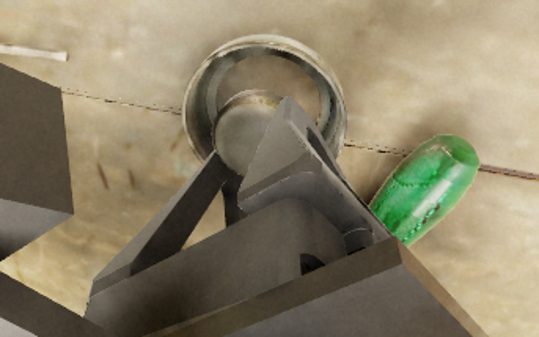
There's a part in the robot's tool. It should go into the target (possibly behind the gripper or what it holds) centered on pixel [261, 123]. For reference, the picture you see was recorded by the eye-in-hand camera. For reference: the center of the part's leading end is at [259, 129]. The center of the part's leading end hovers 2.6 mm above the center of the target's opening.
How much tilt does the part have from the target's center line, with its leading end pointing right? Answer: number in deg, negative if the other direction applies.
+5
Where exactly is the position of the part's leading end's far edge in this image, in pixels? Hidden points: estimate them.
[247, 165]
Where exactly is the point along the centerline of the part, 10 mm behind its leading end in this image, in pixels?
[253, 140]
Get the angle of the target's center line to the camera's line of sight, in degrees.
28°
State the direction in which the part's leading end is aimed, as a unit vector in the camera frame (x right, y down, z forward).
[0.25, -0.42, 0.87]
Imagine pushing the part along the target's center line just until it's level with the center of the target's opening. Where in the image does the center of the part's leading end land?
[260, 126]
